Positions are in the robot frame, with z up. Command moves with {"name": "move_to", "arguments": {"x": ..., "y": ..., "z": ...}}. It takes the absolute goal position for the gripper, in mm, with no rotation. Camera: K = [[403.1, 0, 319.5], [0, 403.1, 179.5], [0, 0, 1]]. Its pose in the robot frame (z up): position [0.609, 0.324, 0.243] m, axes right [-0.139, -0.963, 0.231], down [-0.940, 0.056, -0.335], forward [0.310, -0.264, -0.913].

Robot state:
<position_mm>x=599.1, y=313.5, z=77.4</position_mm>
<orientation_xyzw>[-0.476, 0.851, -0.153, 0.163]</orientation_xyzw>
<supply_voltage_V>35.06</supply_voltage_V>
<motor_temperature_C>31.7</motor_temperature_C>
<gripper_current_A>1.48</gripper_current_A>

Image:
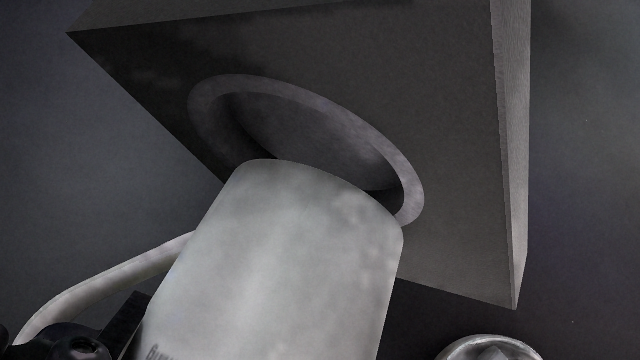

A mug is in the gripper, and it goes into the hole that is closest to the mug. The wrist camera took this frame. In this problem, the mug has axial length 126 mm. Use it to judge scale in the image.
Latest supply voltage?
35.06 V
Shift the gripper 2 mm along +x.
{"name": "move_to", "arguments": {"x": 601.1, "y": 313.5, "z": 77.4}}
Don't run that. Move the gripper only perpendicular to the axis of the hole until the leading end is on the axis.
{"name": "move_to", "arguments": {"x": 606.0, "y": 324.7, "z": 98.8}}
